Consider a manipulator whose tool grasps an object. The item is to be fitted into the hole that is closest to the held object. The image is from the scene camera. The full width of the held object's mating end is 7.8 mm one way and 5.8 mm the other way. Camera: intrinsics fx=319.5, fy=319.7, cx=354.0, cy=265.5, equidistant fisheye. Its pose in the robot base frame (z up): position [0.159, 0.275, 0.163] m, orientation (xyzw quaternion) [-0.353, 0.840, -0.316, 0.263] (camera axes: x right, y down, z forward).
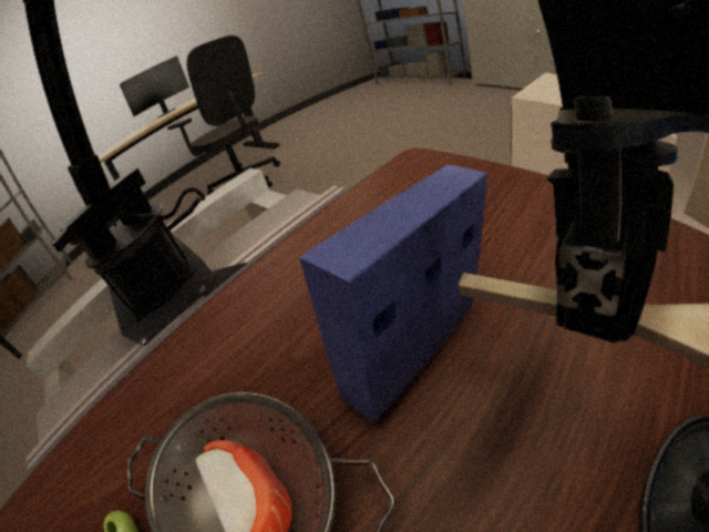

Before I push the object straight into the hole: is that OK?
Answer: No. Swing the object's back end 10.4° down in the image and 9.4° farther from the camera, pivoting on its leading end. Twist it 7.6° clockwise, as seen from its back end. Then push it straight in.

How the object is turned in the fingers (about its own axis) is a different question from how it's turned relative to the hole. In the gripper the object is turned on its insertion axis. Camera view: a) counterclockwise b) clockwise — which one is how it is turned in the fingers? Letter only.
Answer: a

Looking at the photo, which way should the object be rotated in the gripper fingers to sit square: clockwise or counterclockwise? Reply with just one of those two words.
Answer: clockwise

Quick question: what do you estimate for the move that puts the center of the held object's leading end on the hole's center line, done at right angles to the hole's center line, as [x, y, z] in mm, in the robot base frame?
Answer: [0.0, -0.1, -0.1]

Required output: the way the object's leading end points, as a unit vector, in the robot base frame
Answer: [0.95, 0.20, -0.24]

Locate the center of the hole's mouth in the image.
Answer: (433, 272)

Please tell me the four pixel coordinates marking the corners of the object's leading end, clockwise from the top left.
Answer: (463, 272), (465, 282), (457, 294), (454, 284)

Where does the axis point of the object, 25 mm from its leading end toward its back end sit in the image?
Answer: (519, 294)

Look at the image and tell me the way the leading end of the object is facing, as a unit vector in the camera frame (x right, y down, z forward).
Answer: [-0.68, -0.12, 0.72]

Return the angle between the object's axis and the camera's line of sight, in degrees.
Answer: 63.0

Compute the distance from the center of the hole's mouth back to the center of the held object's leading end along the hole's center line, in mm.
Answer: 12.8

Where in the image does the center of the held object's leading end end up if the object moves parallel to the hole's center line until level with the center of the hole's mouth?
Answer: (433, 272)

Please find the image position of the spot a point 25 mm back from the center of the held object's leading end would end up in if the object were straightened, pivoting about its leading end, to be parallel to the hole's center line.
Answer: (517, 307)

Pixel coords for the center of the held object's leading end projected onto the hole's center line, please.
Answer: (460, 283)

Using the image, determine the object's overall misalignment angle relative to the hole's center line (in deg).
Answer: 14.0
